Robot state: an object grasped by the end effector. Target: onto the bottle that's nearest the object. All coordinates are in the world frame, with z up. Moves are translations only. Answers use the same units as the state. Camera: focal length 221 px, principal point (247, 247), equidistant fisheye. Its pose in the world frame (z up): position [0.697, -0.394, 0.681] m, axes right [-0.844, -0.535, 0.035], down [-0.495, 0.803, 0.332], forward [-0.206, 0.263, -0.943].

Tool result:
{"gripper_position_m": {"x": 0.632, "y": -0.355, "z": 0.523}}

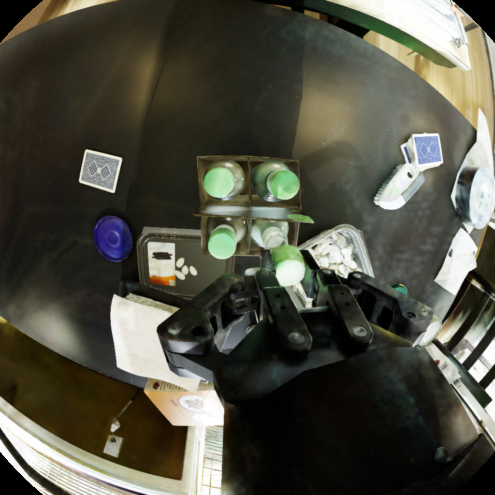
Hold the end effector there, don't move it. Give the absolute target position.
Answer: {"x": 0.632, "y": -0.355, "z": 0.523}
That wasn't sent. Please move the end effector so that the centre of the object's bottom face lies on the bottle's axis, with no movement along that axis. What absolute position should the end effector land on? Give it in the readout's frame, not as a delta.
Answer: {"x": 0.630, "y": -0.353, "z": 0.523}
